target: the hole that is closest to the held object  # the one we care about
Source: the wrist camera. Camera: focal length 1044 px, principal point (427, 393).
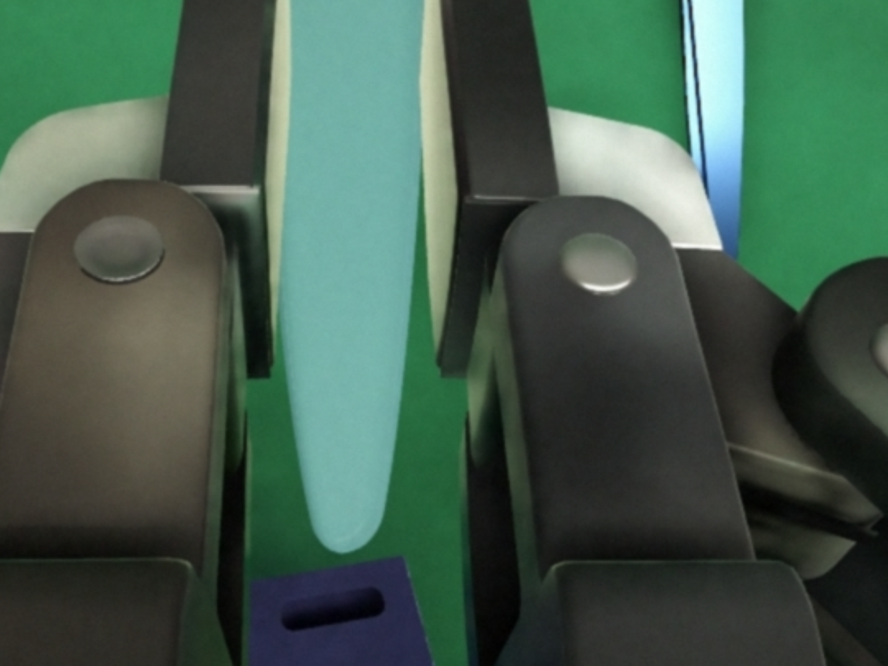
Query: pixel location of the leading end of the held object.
(347, 548)

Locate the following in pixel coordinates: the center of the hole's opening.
(332, 608)

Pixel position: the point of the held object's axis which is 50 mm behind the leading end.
(346, 191)

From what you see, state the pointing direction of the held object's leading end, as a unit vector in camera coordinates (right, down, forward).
[-0.04, 0.84, 0.55]

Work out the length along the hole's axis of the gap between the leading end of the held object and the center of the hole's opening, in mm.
13 mm

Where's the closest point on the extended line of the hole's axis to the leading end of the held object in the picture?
(330, 550)

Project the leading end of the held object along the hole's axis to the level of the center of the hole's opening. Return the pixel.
(349, 606)

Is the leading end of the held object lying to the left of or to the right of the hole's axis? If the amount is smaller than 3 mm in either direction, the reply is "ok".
ok

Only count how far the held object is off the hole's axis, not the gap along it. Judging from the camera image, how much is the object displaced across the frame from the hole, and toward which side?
2 mm toward the right

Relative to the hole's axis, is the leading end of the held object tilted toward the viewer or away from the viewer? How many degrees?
Toward, 11°

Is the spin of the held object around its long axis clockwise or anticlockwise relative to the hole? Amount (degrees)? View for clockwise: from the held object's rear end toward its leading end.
Anticlockwise, 14°

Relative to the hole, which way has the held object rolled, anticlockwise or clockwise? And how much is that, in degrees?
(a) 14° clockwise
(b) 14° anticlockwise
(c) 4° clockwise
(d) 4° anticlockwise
b

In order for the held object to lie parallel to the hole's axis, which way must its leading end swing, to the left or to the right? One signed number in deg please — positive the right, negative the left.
1

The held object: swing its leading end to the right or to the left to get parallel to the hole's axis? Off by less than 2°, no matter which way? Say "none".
none
